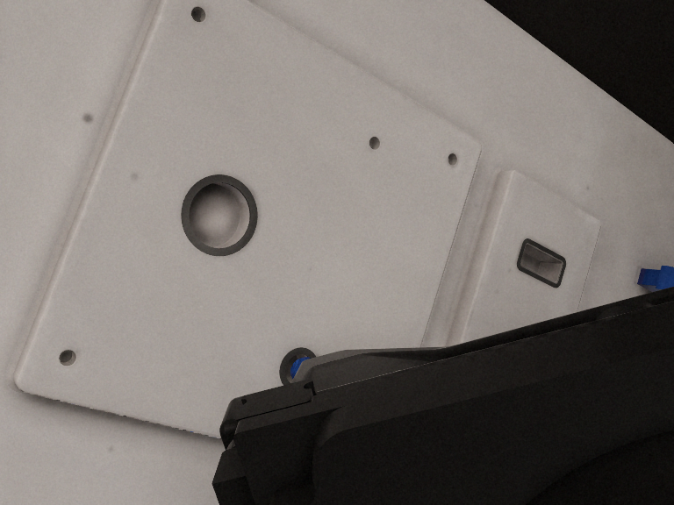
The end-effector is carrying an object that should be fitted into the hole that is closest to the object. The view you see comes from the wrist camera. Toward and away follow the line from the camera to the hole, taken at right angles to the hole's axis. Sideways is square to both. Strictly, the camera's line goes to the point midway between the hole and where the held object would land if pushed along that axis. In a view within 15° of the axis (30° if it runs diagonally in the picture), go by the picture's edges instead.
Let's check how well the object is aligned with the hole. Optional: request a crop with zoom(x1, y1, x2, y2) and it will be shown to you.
zoom(250, 330, 350, 430)
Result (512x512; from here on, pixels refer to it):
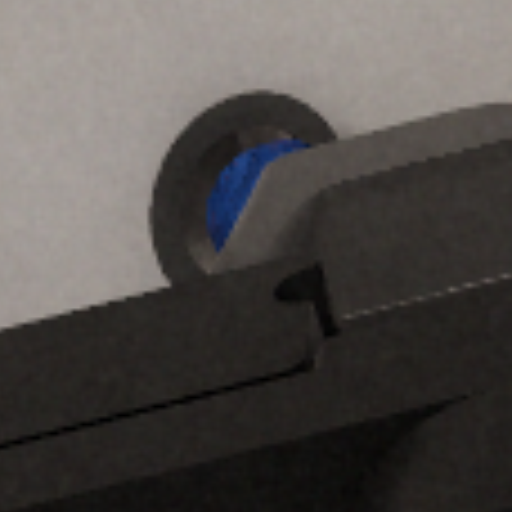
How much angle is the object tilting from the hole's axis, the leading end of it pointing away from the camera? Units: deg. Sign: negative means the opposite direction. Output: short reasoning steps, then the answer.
If it were straight, the object would be seen about 32° from end-on
It's seen about 20° from end-on
Its back end leans 32 - 20 = 12° towards the camera, so its leading end points away from the camera
Answer: 12
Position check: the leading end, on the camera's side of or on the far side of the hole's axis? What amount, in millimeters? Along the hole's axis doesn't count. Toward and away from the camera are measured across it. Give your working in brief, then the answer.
Leading end at (280, 210), hole at (252, 205)
Gap along the axis ≈ 3.4 mm
Pushed straight in, it lands at (250, 198)
Its miss has a component of 4.3 px towards the camera
Scale that way ≈ 15.61 px/mm
Offset = 4.3 / 15.61 = 0.3 mm
Answer: 0.3 mm to the camera's side
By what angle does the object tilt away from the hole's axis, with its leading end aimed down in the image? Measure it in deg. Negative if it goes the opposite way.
-7
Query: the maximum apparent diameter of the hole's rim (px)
163
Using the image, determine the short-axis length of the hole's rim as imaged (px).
136
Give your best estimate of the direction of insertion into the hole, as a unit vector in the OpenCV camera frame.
[-0.53, -0.05, 0.85]
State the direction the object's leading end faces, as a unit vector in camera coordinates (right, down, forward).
[-0.29, -0.07, 0.95]
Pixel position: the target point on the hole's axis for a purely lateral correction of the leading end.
(282, 217)
